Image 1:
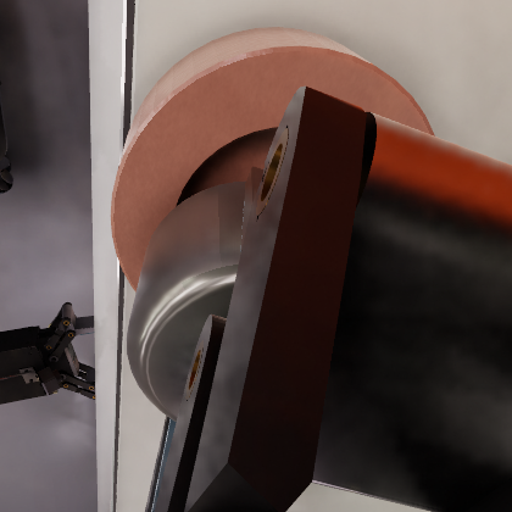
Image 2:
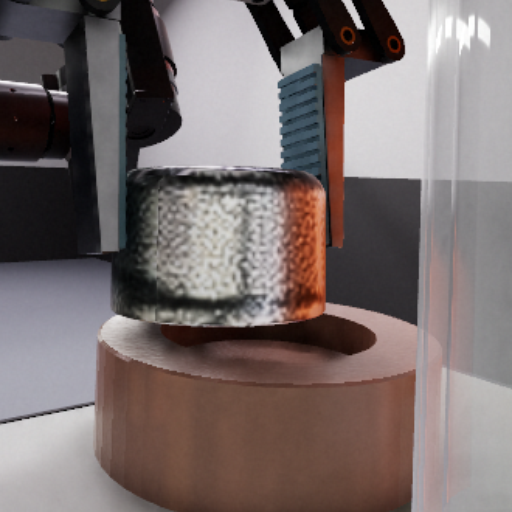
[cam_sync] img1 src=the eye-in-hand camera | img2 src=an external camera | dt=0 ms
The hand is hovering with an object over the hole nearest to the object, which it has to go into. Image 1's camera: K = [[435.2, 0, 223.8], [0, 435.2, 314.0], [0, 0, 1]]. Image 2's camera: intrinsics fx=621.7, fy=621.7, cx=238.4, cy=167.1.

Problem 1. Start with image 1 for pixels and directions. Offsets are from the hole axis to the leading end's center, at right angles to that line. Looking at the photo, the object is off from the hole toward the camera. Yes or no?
No
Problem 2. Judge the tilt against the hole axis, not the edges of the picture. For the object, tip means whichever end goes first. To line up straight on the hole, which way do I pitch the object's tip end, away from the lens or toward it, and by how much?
Toward the lens, 2.3°
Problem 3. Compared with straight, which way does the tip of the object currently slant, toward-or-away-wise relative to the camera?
Away from the camera
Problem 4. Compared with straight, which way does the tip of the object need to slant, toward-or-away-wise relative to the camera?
Toward the camera
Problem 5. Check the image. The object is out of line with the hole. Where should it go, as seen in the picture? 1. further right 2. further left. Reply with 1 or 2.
1
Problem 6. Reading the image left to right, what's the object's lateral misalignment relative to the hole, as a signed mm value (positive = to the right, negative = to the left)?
-12.7 mm
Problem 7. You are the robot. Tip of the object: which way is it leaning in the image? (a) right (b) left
a
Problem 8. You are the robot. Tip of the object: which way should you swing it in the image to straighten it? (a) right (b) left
b
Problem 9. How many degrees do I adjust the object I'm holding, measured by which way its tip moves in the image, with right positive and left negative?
-2.7°
